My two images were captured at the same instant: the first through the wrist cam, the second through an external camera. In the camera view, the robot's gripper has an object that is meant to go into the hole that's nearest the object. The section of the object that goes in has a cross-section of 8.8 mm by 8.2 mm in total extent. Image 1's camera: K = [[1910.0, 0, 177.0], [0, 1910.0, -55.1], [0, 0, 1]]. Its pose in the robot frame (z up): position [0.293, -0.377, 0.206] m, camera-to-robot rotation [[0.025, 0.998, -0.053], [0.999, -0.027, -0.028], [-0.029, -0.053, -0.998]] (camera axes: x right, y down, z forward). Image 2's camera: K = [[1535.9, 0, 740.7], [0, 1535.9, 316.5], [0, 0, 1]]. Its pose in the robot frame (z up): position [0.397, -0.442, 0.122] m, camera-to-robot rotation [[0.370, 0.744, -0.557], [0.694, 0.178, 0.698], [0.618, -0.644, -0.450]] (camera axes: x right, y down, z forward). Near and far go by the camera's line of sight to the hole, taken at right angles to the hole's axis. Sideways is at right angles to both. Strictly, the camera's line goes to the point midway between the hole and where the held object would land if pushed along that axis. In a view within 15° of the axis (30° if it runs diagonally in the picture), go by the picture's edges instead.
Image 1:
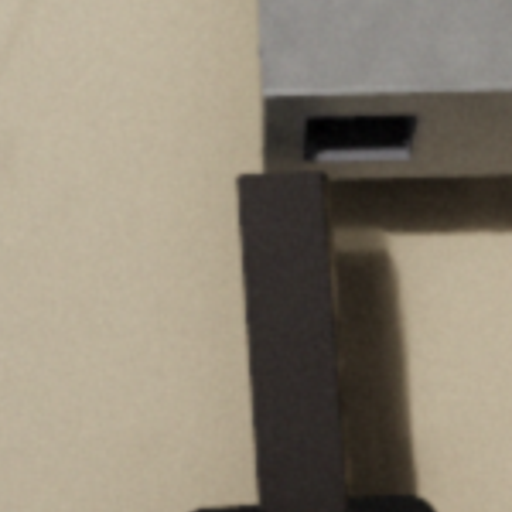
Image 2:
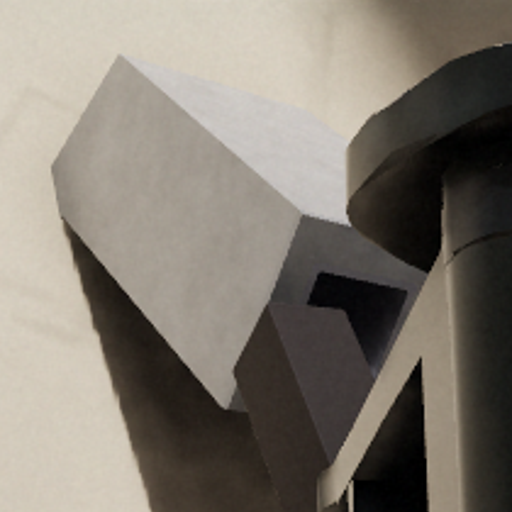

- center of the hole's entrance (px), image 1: x=359, y=139
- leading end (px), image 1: x=283, y=172
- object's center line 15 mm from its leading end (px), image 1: x=292, y=341
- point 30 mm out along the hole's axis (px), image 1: x=379, y=473
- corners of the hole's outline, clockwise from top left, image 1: x=306, y=117, x=417, y=114, x=410, y=159, x=303, y=162
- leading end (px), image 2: x=287, y=338
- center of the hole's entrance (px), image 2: x=345, y=330
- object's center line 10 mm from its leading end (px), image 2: x=318, y=418
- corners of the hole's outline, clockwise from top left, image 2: x=319, y=270, x=409, y=290, x=370, y=386, x=280, y=371
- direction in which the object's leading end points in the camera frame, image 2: [-0.43, -0.70, 0.57]
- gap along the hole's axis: 3 mm
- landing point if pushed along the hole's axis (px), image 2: x=276, y=326
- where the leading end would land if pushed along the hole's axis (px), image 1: x=282, y=144
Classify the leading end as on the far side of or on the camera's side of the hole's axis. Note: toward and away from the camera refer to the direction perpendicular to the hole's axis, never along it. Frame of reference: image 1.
far side
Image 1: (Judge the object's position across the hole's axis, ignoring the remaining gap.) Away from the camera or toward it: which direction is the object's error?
Away from the camera.
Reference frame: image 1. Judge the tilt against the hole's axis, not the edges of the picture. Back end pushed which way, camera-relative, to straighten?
Toward the camera.
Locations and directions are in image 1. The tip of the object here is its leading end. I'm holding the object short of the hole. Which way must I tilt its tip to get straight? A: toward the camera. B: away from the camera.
B
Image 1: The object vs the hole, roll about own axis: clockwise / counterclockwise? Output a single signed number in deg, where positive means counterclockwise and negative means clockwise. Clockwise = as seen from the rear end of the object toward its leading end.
6
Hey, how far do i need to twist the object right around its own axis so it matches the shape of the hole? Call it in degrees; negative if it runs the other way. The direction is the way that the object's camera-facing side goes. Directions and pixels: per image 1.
6
